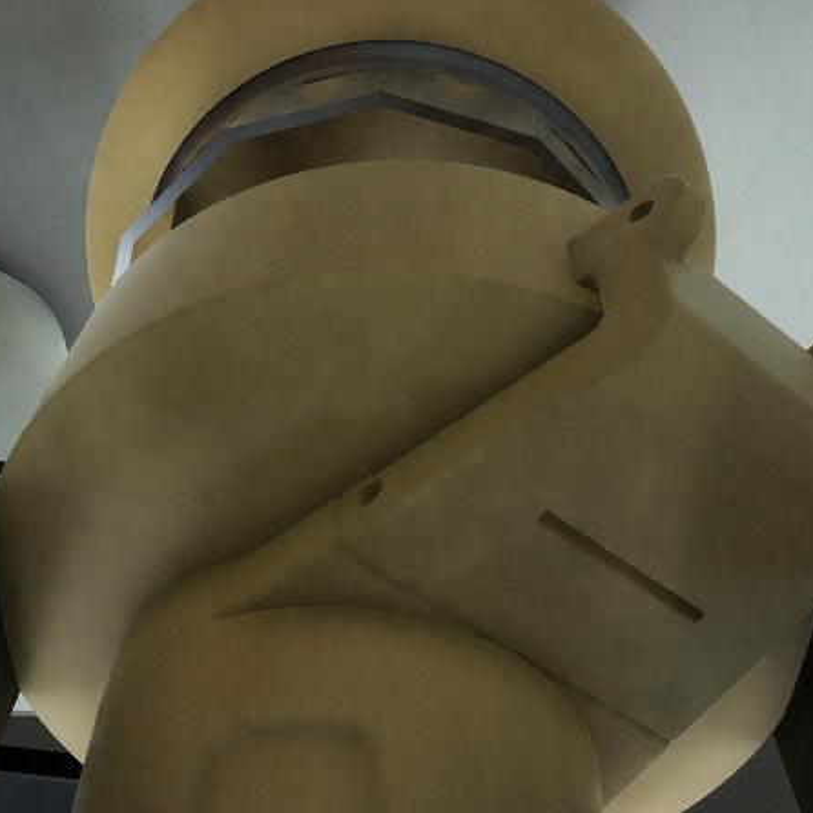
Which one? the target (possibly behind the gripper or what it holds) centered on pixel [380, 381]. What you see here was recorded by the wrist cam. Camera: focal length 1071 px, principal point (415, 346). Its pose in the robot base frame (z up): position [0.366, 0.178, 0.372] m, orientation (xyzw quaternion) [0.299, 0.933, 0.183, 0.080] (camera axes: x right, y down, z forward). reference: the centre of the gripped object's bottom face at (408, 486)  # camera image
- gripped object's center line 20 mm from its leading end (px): (396, 639)
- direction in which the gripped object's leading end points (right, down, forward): [0.04, -0.53, 0.85]
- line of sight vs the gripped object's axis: 39°
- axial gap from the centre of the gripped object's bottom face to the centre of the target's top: 15 mm
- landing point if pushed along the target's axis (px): (414, 418)
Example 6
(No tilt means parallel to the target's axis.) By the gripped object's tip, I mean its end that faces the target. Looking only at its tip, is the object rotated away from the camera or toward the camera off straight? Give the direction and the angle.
Toward the camera, 9°
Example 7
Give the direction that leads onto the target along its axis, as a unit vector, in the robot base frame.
[0.00, 0.00, -1.00]
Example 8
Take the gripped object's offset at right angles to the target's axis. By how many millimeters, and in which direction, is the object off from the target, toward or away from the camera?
4 mm away from the camera
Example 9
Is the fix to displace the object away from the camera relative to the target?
No
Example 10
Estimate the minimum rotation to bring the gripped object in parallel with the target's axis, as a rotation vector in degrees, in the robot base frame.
[7, -5, 0]
